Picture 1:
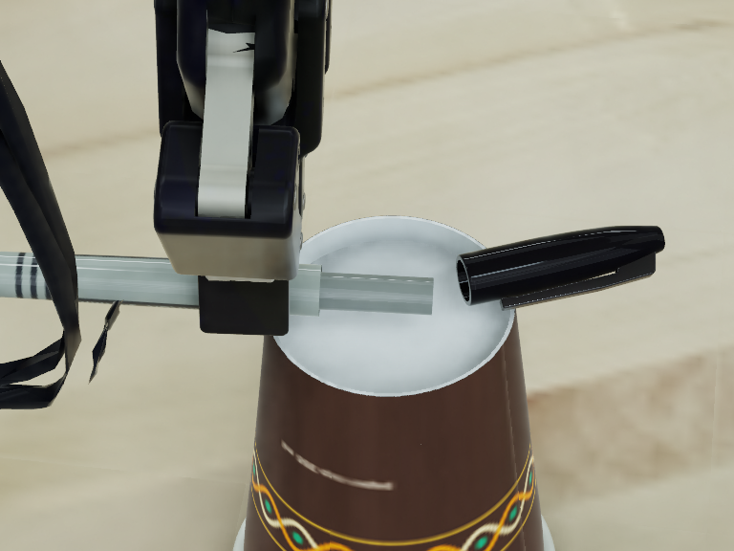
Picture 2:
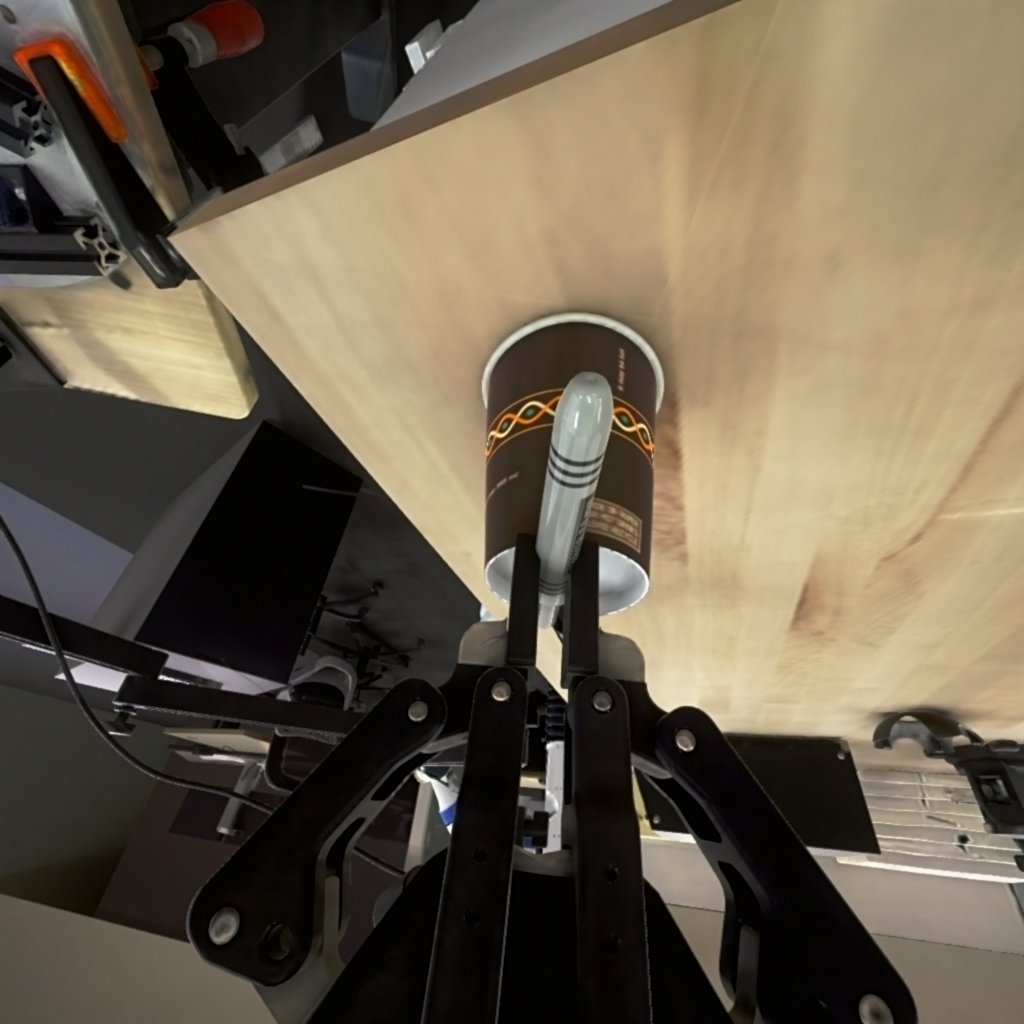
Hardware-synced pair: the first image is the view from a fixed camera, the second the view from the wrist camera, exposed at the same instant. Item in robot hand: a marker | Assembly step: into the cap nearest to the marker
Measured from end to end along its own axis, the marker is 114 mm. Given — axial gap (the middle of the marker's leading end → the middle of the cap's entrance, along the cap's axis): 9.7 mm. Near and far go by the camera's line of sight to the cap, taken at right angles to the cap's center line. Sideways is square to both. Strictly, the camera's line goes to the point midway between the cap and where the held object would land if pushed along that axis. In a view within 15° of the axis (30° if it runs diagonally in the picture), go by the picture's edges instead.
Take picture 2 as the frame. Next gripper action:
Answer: Tilt the marker's rear end 14° left and 11° farther from the camera, pivoting on its leading end. Shift the marker 7.4 mm right. Then push it straight in.
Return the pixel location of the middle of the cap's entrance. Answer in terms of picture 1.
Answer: (463, 280)
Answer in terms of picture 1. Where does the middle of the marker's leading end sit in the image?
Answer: (432, 296)
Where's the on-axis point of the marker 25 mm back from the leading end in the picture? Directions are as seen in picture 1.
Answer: (327, 291)
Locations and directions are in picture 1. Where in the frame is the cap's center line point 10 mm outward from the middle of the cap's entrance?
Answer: (423, 289)
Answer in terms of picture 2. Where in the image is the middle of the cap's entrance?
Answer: (566, 618)
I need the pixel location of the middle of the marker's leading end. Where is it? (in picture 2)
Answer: (544, 617)
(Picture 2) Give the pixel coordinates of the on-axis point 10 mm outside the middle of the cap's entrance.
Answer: (560, 607)
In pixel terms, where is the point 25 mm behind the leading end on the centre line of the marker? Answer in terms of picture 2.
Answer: (549, 590)
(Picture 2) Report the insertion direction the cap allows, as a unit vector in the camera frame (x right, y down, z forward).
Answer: [0.29, 0.59, 0.75]
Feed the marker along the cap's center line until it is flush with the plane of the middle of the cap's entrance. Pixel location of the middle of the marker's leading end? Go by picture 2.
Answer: (549, 627)
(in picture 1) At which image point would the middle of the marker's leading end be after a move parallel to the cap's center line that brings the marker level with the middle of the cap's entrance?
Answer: (471, 288)
